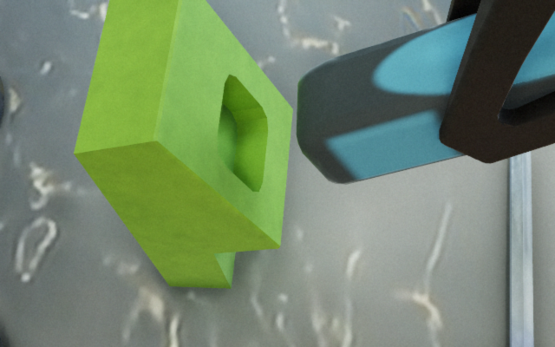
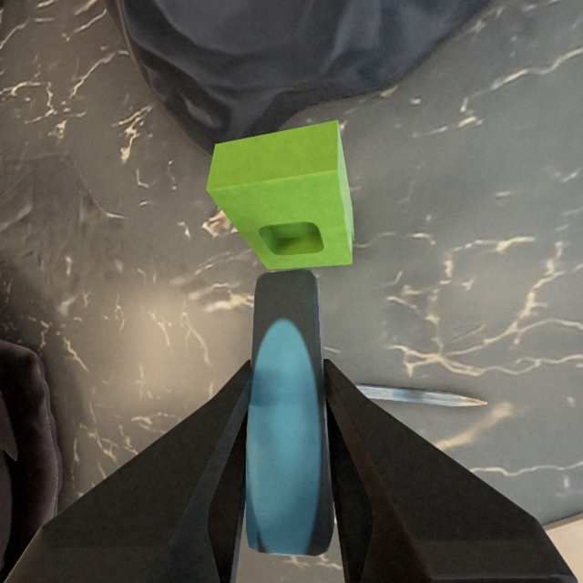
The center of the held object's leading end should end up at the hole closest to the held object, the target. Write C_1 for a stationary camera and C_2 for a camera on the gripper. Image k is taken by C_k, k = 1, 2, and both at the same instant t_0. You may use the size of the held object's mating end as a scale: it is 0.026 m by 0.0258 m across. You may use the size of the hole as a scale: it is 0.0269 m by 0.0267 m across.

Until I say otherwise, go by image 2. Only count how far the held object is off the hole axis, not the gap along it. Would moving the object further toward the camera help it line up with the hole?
Yes
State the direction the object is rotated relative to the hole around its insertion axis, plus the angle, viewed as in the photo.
clockwise, 4°
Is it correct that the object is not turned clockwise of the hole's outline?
No
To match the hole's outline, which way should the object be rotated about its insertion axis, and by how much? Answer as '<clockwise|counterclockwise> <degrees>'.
counterclockwise 4
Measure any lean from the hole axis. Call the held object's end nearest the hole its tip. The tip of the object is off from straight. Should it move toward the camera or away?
toward
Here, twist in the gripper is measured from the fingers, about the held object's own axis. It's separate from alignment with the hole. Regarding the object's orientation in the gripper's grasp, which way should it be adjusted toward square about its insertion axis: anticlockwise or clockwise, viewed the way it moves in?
Clockwise
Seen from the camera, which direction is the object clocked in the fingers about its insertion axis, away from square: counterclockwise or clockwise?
counterclockwise
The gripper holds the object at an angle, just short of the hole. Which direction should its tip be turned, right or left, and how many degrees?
Right, 4 degrees
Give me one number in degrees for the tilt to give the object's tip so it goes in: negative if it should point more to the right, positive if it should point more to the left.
-4°
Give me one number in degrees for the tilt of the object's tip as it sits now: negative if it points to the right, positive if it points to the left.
+4°
